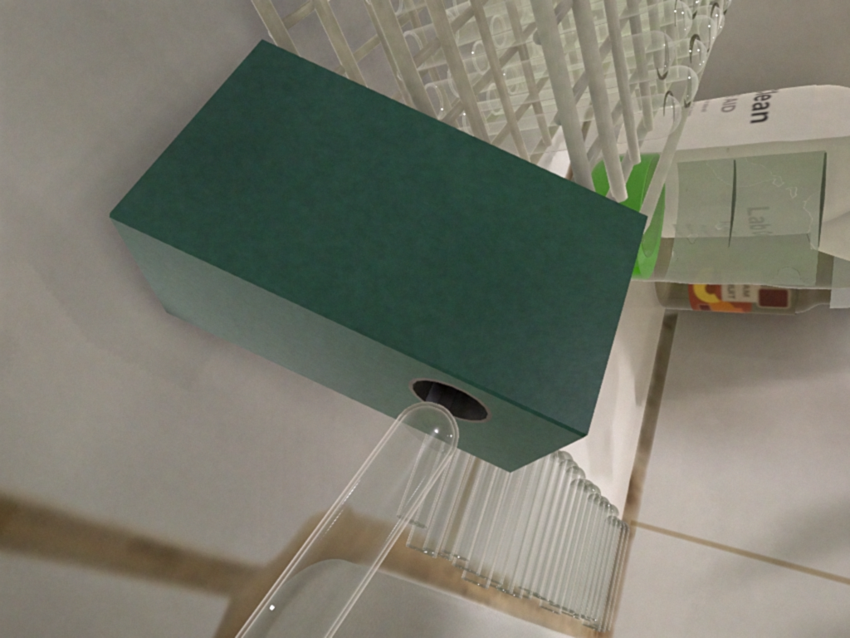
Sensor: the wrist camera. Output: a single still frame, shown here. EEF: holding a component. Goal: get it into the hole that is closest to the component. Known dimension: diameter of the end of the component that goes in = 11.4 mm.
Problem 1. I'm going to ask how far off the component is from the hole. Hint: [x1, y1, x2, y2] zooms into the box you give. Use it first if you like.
[240, 258, 620, 638]
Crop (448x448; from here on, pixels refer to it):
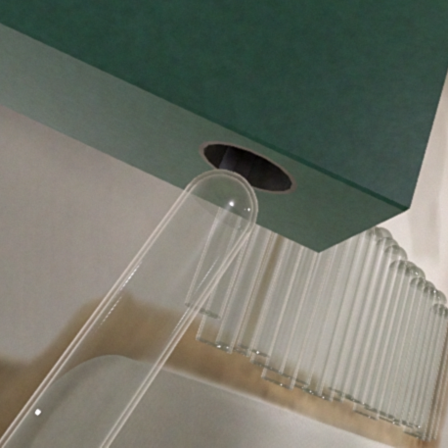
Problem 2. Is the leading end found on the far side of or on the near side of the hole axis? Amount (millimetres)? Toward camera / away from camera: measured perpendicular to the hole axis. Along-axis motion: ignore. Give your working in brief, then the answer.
Leading end at [240, 178], hole at [246, 168]
Gap along the axis ≈ 0.5 mm
Pushed straight in, it lands at [241, 174]
Its miss has a component of 7.9 px to the far side
Scale that way ≈ 2.23 px/mm
Offset = 7.9 / 2.23 = 3.5 mm
Final answer: Far side, 3.5 mm
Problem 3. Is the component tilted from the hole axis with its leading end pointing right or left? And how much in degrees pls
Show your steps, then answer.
Leading end at [240, 178]
30 mm back along its center line: [114, 358]
If it were straight, that would be at [155, 383]
The difference has a component of 48.0 px left
At about 7.71 px/mm, that's 48.0 / 7.71 = 6.2 mm
Its back end leans asin(6.2 / 30) = 12° that way, so its leading end points right
Final answer: Right, 12 degrees
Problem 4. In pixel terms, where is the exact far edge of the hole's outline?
[241, 182]
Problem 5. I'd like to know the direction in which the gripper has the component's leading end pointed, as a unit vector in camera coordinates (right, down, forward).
[0.57, -0.72, 0.41]
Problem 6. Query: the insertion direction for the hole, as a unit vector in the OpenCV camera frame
[0.38, -0.81, 0.44]
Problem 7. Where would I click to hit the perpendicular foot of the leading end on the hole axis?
[245, 171]
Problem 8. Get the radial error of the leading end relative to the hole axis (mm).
3.6 mm
